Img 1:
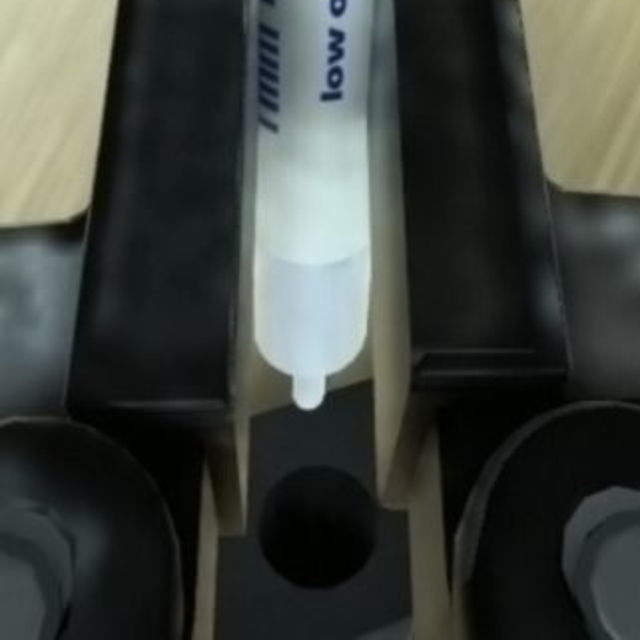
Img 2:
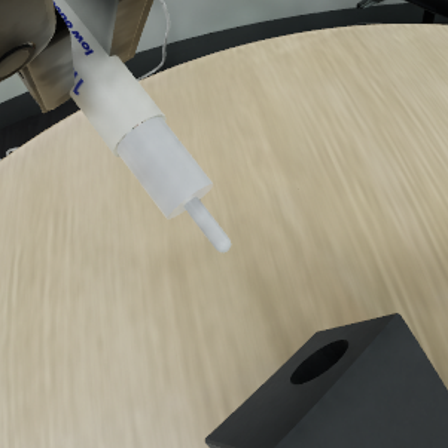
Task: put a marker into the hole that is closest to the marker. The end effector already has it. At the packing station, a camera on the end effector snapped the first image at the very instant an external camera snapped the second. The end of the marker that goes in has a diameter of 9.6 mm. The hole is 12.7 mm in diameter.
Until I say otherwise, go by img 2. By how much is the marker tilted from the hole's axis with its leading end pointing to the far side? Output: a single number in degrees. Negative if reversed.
-1
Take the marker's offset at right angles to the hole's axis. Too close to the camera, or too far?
Too close.
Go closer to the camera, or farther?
Farther.
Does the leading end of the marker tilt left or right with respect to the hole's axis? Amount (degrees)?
right, 1°
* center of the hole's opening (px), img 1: (318, 524)
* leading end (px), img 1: (308, 402)
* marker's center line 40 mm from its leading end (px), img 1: (318, 65)
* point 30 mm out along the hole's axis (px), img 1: (329, 347)
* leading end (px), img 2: (227, 250)
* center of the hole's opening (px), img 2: (319, 361)
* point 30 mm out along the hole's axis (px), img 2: (219, 225)
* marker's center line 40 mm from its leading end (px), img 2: (94, 76)
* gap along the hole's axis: 25.5 mm
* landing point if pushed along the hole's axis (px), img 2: (315, 370)
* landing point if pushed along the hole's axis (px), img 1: (300, 549)
